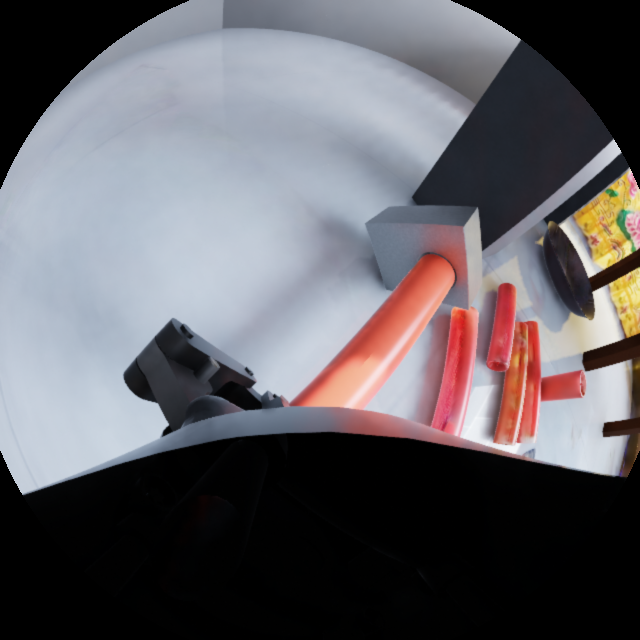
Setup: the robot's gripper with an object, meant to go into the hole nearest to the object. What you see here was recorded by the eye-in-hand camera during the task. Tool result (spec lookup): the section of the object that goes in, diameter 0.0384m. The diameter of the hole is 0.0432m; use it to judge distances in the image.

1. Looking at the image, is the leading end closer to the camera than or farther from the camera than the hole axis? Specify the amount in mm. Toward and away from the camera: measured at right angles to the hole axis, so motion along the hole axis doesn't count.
2.0 mm closer
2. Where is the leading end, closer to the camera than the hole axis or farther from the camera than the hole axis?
Closer
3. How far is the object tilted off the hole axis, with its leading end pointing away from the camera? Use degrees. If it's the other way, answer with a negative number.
-1
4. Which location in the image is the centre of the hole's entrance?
[435, 272]
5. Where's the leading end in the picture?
[436, 271]
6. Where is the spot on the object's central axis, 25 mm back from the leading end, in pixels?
[425, 286]
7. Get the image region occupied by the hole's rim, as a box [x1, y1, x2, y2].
[416, 252, 456, 291]
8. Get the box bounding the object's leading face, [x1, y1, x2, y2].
[419, 253, 455, 288]
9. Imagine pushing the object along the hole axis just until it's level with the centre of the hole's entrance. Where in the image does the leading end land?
[436, 271]
